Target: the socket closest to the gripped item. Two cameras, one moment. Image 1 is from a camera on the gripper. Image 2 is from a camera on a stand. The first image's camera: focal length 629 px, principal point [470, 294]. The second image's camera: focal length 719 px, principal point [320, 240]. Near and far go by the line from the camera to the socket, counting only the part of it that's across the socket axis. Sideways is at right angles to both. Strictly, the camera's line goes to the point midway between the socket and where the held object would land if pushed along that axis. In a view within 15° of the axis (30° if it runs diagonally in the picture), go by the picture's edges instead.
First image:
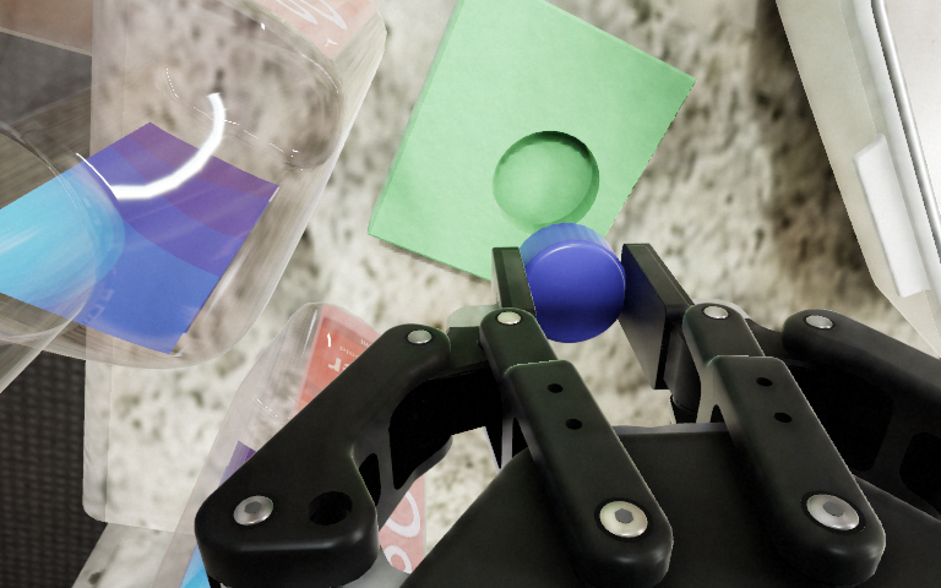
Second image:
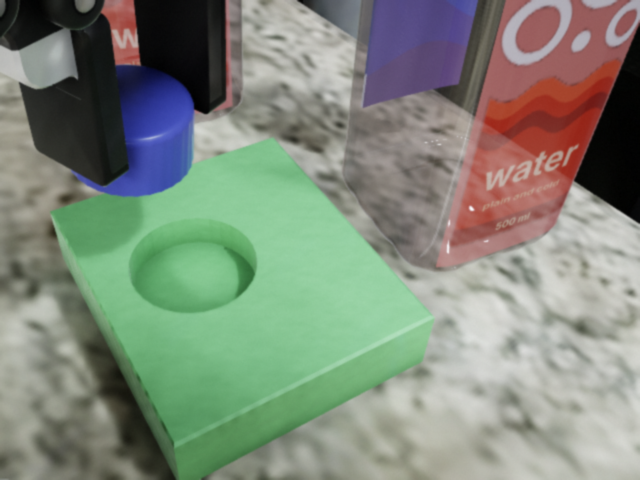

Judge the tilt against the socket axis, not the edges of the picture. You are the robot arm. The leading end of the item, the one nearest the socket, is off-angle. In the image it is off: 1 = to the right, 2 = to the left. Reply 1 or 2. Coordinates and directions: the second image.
2

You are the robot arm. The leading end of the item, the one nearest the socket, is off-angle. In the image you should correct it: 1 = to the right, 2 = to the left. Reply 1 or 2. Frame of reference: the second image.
1

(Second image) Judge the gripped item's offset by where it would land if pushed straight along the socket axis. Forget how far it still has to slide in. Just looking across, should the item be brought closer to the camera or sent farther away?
closer

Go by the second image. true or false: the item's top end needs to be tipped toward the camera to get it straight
false

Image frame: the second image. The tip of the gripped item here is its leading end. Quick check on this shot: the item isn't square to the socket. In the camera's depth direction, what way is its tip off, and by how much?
Away from the camera, 3°

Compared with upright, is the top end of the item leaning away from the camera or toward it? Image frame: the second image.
toward

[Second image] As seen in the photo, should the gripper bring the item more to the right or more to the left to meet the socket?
It should bring it more to the right.

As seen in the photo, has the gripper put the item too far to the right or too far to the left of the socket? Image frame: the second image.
It has put it too far to the left.
